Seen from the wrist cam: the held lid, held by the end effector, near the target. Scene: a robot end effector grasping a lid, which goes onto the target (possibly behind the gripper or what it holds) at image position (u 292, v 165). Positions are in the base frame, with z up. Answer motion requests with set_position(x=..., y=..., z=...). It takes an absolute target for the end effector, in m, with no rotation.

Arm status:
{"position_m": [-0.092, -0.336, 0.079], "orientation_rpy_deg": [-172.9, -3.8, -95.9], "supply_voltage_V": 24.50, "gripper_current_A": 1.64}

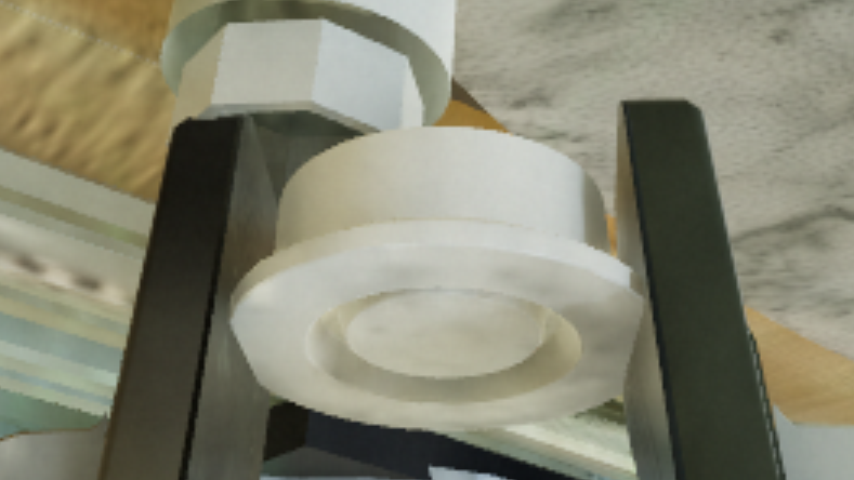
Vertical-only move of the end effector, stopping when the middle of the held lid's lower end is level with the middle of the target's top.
set_position(x=-0.092, y=-0.336, z=0.075)
